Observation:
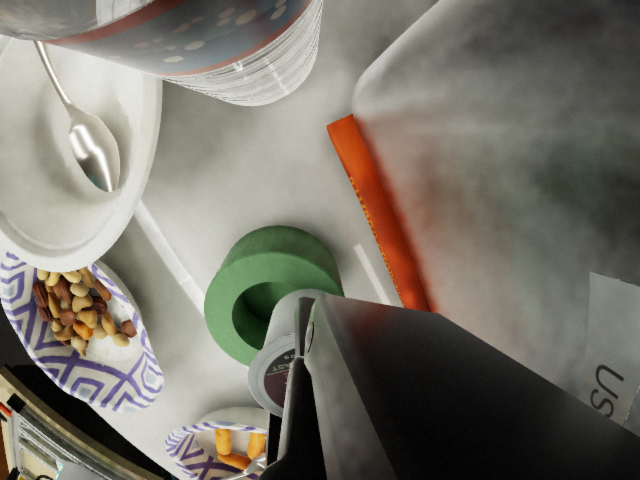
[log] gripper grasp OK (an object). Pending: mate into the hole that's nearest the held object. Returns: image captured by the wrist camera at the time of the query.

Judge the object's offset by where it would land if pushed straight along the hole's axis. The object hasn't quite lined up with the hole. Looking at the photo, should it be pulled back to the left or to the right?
It should be pulled back to the left.

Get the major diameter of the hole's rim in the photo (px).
87 px

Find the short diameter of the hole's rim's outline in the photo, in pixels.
71 px

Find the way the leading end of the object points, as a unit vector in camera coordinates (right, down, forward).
[-0.09, -0.33, 0.94]

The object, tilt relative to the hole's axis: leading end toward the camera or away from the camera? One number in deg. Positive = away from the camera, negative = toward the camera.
0

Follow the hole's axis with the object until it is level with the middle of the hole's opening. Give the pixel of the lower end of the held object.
(308, 318)

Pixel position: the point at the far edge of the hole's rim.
(274, 353)

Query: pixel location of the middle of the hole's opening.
(274, 320)

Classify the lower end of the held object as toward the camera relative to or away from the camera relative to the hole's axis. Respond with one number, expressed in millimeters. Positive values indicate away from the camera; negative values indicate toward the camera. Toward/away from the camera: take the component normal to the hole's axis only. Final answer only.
-2.3

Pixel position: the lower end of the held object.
(308, 319)

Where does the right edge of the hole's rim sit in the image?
(318, 323)

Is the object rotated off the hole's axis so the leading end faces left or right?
Left
